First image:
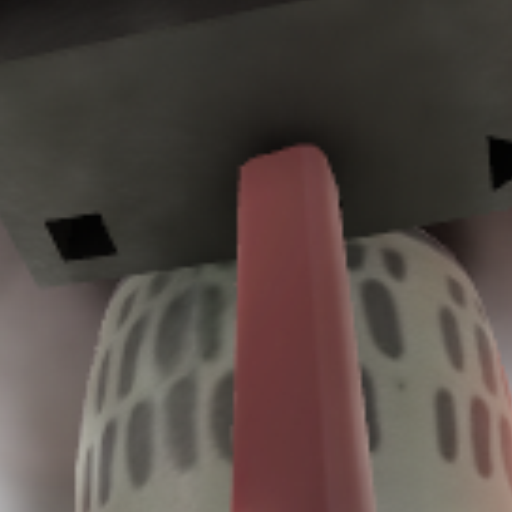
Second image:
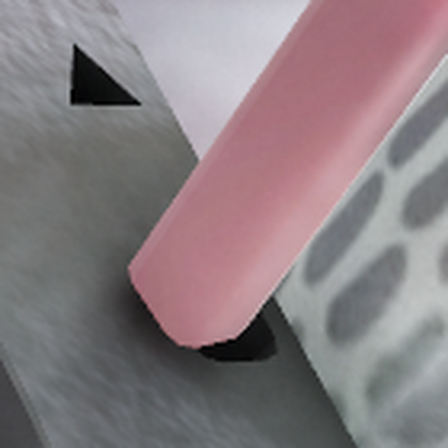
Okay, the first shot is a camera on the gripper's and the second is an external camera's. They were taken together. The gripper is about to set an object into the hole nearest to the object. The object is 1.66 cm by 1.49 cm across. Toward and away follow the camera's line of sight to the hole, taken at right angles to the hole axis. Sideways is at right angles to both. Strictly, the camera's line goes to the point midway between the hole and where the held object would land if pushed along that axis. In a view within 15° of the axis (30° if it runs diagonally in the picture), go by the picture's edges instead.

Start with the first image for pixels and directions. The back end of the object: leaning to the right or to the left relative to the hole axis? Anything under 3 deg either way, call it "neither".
neither

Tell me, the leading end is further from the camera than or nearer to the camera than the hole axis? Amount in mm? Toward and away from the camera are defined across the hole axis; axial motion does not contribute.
7.1 mm nearer

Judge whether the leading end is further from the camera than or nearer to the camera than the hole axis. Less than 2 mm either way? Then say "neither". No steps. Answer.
nearer

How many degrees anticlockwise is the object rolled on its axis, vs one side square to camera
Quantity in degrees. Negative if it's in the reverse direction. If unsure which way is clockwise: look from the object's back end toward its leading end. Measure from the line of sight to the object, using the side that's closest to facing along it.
16

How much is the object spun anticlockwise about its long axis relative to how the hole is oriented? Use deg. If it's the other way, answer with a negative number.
6

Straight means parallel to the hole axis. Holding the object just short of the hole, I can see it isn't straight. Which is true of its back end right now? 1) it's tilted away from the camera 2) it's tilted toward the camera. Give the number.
2

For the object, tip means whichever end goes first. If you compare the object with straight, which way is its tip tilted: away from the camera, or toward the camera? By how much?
Away from the camera, 6 degrees
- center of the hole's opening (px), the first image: (291, 203)
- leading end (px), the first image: (288, 183)
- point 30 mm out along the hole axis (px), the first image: (298, 322)
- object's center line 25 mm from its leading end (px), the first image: (292, 270)
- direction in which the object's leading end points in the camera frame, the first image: [0.00, -0.45, 0.89]
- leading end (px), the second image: (186, 297)
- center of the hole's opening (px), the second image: (216, 310)
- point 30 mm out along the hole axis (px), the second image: (330, 180)
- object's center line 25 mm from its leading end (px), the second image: (265, 188)
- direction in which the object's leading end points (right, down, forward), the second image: [-0.40, 0.61, 0.68]
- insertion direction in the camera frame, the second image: [-0.49, 0.61, 0.62]
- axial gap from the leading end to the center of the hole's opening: 2.3 mm
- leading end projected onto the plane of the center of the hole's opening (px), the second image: (178, 307)
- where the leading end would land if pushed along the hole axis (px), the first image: (287, 175)
